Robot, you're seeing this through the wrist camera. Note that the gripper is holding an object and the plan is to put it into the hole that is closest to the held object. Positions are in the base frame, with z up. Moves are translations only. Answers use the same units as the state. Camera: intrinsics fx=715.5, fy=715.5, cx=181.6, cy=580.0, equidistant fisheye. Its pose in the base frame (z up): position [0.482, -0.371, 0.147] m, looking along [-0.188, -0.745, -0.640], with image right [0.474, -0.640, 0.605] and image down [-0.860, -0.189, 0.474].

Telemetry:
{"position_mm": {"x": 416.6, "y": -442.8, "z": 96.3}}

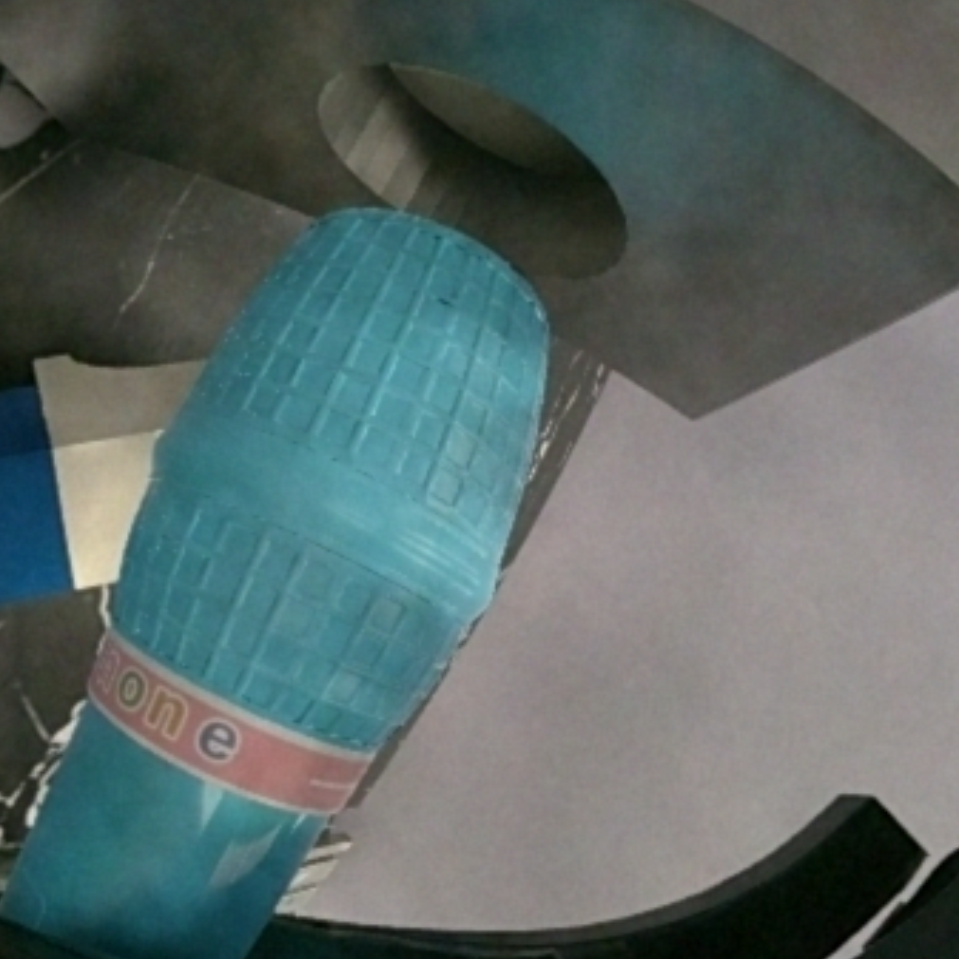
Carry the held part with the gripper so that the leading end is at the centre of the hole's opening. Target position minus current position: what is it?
{"x": 12.5, "y": 7.7, "z": 3.7}
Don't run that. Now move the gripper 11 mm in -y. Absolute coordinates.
{"x": 416.6, "y": -453.8, "z": 96.3}
